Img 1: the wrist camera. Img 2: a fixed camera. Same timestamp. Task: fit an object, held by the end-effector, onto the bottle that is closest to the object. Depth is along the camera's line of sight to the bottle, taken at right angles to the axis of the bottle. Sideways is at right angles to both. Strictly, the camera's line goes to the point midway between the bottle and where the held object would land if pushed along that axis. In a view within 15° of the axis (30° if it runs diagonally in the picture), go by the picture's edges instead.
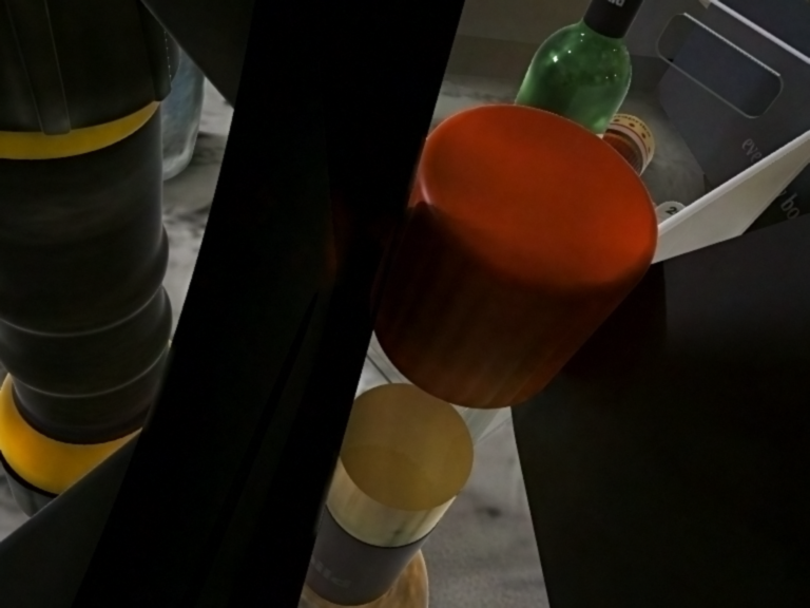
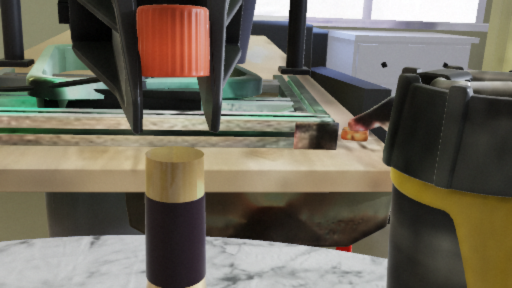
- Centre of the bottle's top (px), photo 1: (407, 442)
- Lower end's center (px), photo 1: (468, 316)
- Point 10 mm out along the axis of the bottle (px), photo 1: (424, 408)
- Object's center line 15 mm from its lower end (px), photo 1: (516, 235)
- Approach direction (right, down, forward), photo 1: [-0.24, 0.62, 0.75]
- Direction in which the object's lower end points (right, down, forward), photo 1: [-0.23, 0.54, 0.81]
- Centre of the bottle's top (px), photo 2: (174, 153)
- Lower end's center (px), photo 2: (174, 75)
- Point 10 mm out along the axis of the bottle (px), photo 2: (174, 125)
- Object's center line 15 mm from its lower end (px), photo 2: (173, 29)
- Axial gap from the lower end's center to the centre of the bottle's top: 27.7 mm
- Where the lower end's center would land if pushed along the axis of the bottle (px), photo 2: (174, 155)
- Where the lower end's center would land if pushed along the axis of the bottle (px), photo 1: (411, 428)
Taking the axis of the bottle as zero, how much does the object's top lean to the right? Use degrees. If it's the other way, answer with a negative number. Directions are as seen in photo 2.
-1.2
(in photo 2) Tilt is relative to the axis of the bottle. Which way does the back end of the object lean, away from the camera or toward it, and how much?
Away from the camera, 5.1 degrees.
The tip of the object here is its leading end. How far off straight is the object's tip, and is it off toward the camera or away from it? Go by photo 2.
5.1°, toward the camera
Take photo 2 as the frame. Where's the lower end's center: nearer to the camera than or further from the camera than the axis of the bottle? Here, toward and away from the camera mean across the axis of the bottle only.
Nearer
